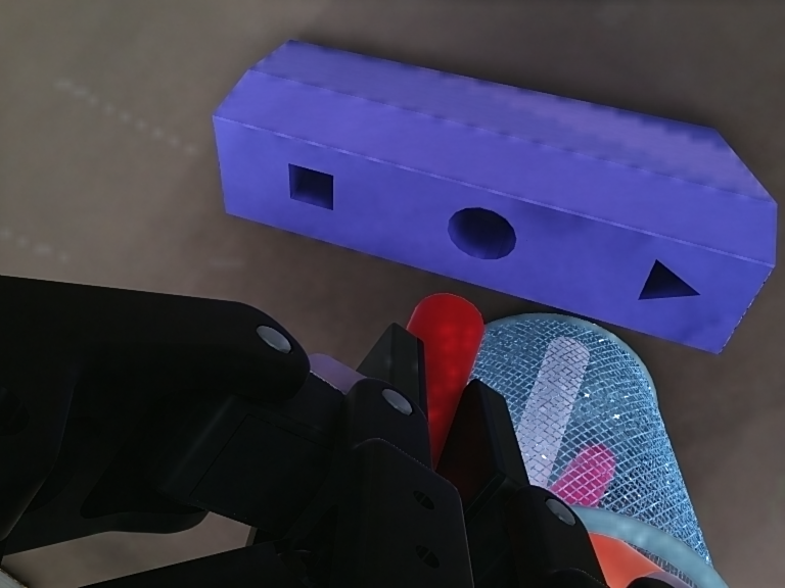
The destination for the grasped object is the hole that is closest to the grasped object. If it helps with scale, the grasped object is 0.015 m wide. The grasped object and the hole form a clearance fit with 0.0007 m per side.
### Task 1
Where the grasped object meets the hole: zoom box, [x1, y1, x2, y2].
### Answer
[350, 170, 640, 460]
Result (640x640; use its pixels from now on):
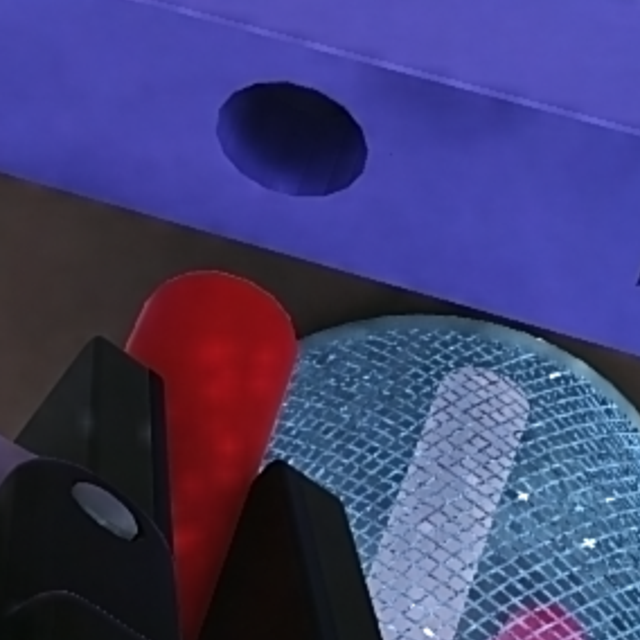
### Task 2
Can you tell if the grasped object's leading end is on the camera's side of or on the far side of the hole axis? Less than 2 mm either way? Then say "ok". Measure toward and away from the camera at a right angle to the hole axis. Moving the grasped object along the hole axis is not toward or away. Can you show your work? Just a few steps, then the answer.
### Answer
Leading end at (223, 325), hole at (290, 141)
Gap along the axis ≈ 30.0 mm
Pushed straight in, it lands at (301, 115)
Its miss has a component of 27.8 px towards the camera
Scale that way ≈ 6.76 px/mm
Offset = 27.8 / 6.76 = 4.1 mm
Final answer: camera's side
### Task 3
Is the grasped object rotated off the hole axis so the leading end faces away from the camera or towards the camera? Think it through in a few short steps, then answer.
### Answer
If it were straight, the grasped object would be seen about 52° from end-on
It's seen about 45° from end-on
Its tail end leans 52 - 45 = 7° towards the camera, so its leading end points away from the camera
Final answer: away
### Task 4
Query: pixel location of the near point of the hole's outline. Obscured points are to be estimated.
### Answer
(311, 87)
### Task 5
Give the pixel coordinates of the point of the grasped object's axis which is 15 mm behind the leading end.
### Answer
(179, 436)
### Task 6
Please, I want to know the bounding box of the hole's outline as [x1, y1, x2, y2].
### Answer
[216, 82, 366, 196]
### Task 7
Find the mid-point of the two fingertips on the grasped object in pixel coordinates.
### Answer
(146, 511)
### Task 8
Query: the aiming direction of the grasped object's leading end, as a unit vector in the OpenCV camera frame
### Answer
[0.31, -0.63, 0.71]
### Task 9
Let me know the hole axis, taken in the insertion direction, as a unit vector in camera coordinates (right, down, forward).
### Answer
[0.32, -0.72, 0.62]
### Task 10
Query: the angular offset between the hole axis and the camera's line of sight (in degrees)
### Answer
45°
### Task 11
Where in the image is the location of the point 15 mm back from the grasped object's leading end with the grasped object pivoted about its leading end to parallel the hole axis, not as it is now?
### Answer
(177, 449)
